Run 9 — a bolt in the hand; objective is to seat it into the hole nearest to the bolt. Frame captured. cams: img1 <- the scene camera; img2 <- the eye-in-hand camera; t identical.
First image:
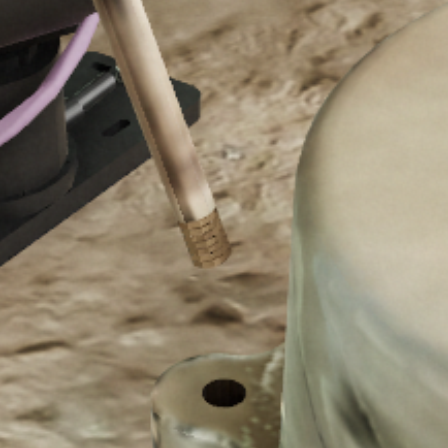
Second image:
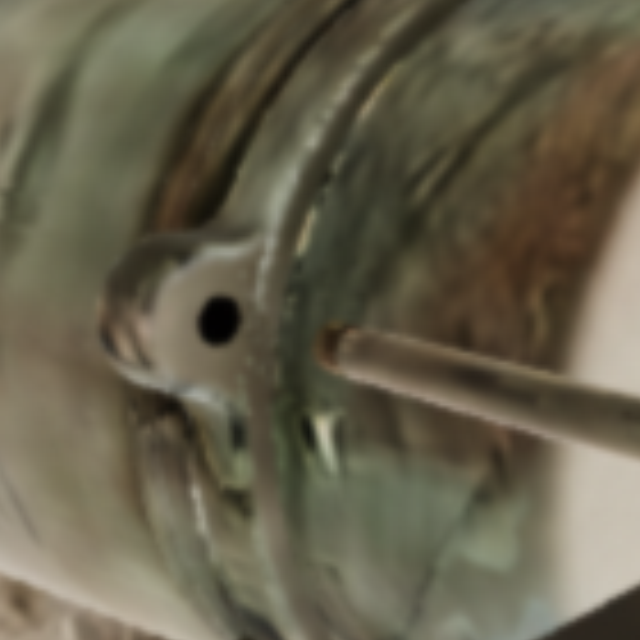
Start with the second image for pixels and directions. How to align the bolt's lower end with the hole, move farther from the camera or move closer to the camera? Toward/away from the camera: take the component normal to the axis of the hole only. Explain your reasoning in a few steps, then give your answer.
The second image: leading end at (333, 345), hole at (219, 320)
The first image: leading end at (213, 259), hole at (224, 393)
Let g be the gap along the axis, d the offset away from the second image's camera, and s the offset downward in the second image
s ≈ -0.2 mm
In the second image it looks 12.2 mm out along the axis: 0.62 g + 0.79 d = 12.2
In the first image it looks 17.1 mm out along the axis: 0.76 g - 0.22 d - 0.61 s = 17.1
Solving: g = 21.8 mm, d = -1.7 mm
So: Farther
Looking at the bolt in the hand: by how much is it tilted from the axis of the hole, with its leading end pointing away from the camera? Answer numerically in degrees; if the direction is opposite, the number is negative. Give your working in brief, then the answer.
If it were straight, the bolt would be seen about 41° from end-on
It's seen about 22° from end-on
Its tail end leans 41 - 22 = 19° closer to the camera, so its leading end points farther from the camera
So: 19
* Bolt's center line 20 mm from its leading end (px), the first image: (162, 124)
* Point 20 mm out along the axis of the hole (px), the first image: (225, 274)
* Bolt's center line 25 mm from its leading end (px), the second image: (429, 372)
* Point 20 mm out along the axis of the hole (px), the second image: (333, 347)
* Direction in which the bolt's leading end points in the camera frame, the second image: [-0.53, -0.02, 0.85]
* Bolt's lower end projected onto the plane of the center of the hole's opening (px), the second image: (207, 315)
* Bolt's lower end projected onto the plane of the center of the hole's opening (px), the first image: (212, 389)
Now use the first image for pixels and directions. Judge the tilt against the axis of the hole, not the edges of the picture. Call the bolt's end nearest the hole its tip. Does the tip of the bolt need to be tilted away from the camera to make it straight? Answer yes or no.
yes
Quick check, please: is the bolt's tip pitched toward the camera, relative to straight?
Yes
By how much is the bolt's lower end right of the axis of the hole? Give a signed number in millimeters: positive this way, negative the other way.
-1.6
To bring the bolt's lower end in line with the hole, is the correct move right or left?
Right
